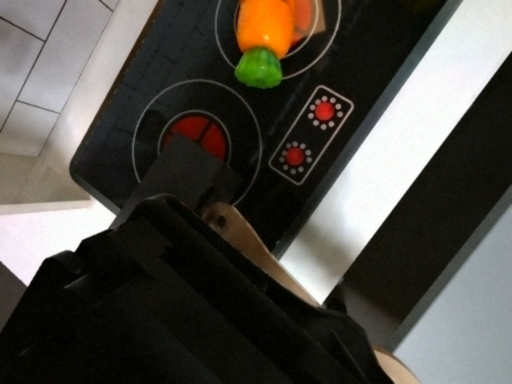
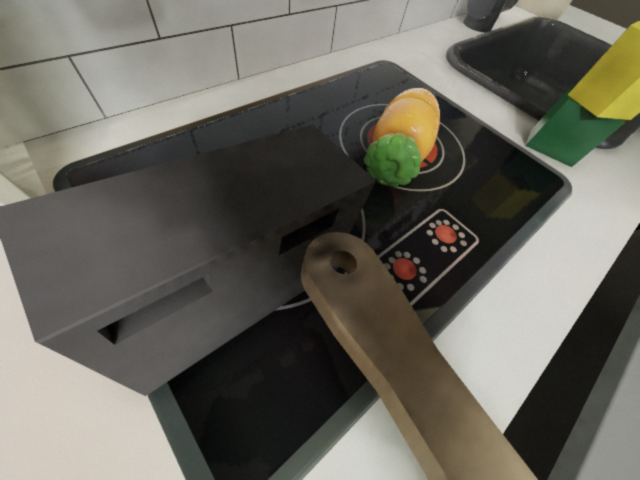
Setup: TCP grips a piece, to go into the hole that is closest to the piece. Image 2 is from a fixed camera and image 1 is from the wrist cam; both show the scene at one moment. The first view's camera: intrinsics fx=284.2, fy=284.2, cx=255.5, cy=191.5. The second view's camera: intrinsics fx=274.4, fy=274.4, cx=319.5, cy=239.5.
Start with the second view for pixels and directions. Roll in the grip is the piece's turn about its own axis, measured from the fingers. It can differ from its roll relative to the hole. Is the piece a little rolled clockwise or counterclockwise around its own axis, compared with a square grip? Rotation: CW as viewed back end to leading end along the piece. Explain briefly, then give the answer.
Across its leading end, its midline runs from [305, 247] to [336, 236]
Square in the fingers, that would run from [305, 250] to [337, 234]
So it's rolled about 16° clockwise
So: Clockwise
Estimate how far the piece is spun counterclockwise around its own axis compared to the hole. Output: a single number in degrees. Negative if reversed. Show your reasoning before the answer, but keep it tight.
Across its leading end, its midline runs from [305, 247] to [336, 236]
Matched to the hole, that would run from [305, 247] to [336, 237]
So it's rolled about 1° counterclockwise
So: 1
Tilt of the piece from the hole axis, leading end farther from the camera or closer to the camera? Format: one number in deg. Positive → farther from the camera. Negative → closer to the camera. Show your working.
If it were straight, the piece would be seen about 70° from end-on
It's seen about 63° from end-on
Its back end leans 70 - 63 = 7° closer to the camera, so its leading end points farther from the camera
So: 7
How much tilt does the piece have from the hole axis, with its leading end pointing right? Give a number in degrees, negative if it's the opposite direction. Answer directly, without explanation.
8
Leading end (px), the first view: [209, 208]
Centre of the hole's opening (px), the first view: [202, 203]
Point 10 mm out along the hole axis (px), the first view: [216, 213]
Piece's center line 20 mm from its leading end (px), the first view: [233, 234]
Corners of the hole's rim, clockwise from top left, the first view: [210, 186], [215, 188], [194, 219], [188, 219]
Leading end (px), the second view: [321, 242]
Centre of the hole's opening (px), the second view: [309, 231]
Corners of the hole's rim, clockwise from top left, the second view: [281, 237], [339, 207], [332, 226], [278, 255]
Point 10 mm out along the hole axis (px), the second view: [331, 255]
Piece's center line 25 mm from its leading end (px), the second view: [370, 317]
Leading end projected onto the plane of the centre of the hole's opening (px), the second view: [310, 230]
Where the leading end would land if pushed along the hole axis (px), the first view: [202, 203]
